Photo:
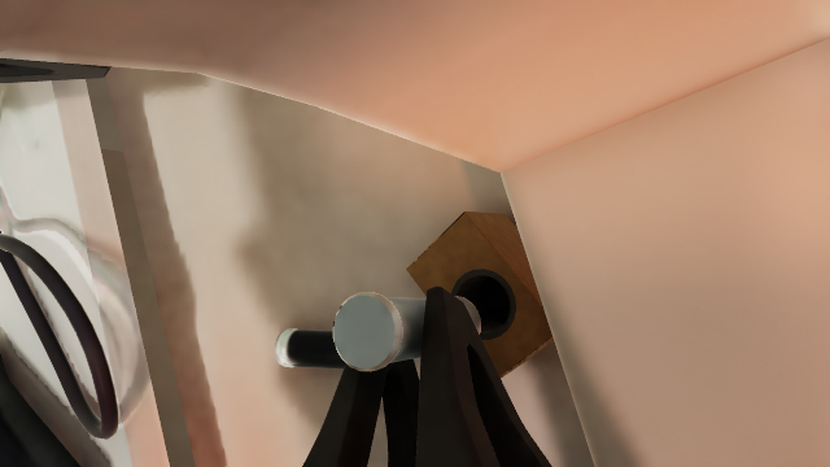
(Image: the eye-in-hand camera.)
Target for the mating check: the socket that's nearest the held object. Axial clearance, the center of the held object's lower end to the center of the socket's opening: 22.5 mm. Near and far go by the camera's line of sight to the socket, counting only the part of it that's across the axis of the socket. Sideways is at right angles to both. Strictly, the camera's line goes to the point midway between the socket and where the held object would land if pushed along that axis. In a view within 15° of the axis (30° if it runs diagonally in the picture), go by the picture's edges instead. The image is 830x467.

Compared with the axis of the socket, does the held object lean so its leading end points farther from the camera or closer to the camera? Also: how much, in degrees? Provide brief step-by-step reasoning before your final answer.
Leading end at (455, 324)
50 mm back along its center line: (364, 331)
If it were straight, that would be at (355, 360)
The difference has a component of 15.7 px closer to the camera
At about 3.8 px/mm, that's 15.7 / 3.8 = 4.1 mm
Its rear end leans asin(4.1 / 50) = 5° that way, so its leading end points farther from the camera
=> Farther, 5 deg

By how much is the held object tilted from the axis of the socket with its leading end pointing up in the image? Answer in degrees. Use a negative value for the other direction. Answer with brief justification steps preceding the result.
Leading end at (455, 324)
50 mm back along its center line: (364, 331)
If it were straight, that would be at (355, 360)
The difference has a component of 24.7 px up in the image
At about 4.77 px/mm, that's 24.7 / 4.77 = 5.2 mm
Its rear end leans asin(5.2 / 50) = 6° that way, so its leading end points down in the image
=> -6
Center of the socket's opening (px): (482, 304)
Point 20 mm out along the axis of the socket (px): (456, 312)
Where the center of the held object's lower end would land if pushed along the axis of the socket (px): (484, 313)
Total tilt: 8 deg
